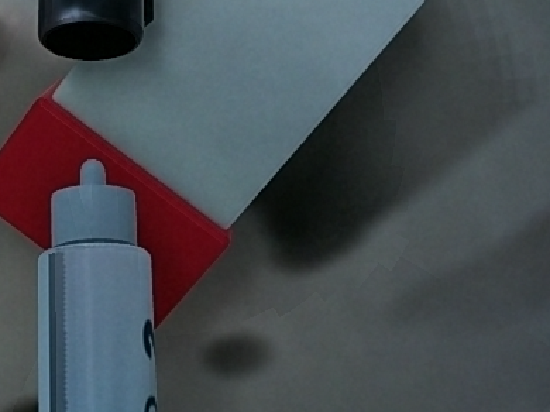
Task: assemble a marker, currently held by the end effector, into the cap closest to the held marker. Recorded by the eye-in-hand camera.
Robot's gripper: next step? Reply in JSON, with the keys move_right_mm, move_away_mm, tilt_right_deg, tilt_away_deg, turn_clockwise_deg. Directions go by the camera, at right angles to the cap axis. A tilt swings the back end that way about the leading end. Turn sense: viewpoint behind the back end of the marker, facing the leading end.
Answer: {"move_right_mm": -0.3, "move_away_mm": -1.8, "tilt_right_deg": -2, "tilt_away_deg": 1, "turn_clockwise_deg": 0}

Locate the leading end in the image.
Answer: (92, 160)

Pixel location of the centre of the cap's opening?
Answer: (90, 42)

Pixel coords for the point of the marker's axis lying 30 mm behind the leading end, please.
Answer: (97, 383)

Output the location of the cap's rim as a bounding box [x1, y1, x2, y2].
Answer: [45, 22, 136, 59]

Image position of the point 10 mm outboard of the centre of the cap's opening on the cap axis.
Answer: (90, 109)

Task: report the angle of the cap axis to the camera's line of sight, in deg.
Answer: 66°

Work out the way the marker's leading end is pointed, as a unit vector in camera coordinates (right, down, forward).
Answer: [-0.02, -0.96, 0.29]

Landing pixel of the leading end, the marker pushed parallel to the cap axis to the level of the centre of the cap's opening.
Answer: (92, 47)
